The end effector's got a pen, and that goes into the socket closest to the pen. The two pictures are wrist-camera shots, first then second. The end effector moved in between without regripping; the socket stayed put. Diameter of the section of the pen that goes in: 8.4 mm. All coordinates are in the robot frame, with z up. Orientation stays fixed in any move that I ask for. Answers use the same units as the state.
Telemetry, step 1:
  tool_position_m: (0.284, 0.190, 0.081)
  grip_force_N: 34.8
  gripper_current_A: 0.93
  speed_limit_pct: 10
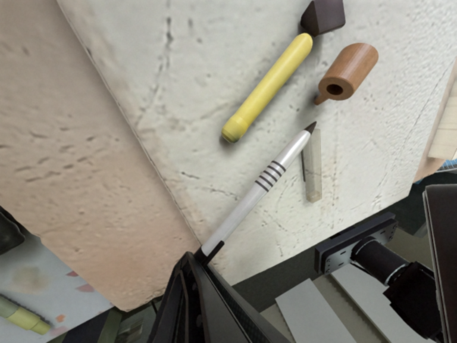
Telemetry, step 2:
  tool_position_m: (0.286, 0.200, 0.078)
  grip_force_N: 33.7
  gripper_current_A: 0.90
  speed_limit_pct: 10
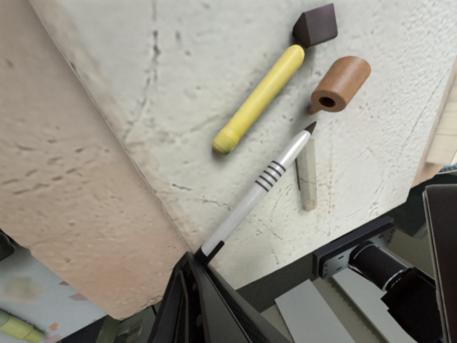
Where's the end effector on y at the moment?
0.200

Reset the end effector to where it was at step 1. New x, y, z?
(0.284, 0.190, 0.081)
